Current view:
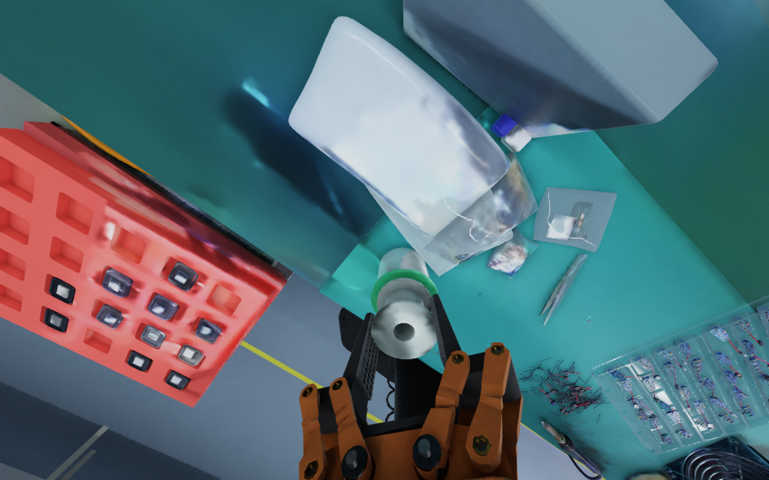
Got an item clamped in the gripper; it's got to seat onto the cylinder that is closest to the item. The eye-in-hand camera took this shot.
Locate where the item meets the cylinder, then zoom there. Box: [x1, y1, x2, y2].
[340, 240, 490, 390]
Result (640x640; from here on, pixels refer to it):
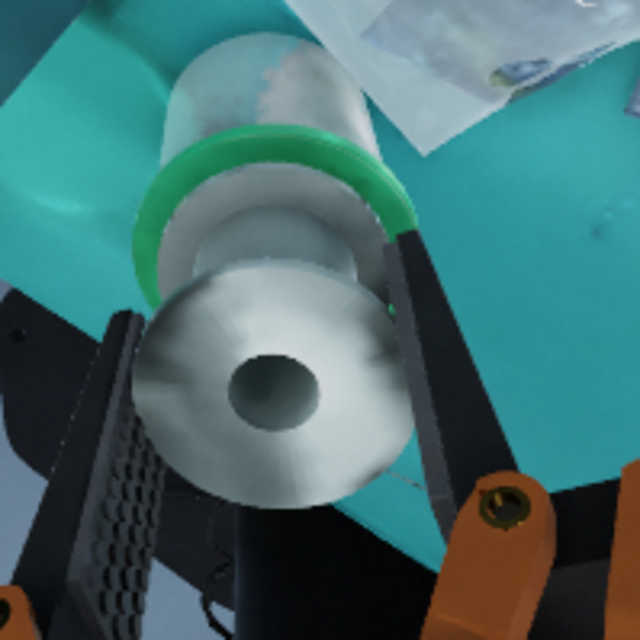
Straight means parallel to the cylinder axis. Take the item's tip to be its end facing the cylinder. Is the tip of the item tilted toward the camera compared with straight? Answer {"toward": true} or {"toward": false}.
{"toward": false}
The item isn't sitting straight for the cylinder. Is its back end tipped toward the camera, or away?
Toward
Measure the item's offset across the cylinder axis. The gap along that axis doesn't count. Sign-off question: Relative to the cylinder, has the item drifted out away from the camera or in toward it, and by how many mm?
In toward the camera, 5.3 mm
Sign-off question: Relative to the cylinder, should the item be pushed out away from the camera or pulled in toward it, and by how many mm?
Out away from the camera, 5.3 mm
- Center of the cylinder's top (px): [275, 259]
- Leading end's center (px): [274, 268]
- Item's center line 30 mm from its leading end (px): [274, 357]
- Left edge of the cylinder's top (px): [130, 260]
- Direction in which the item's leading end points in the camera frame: [0.09, -0.28, 0.96]
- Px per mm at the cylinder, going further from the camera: 3.7
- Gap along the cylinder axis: 10.0 mm
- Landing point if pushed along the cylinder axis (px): [273, 239]
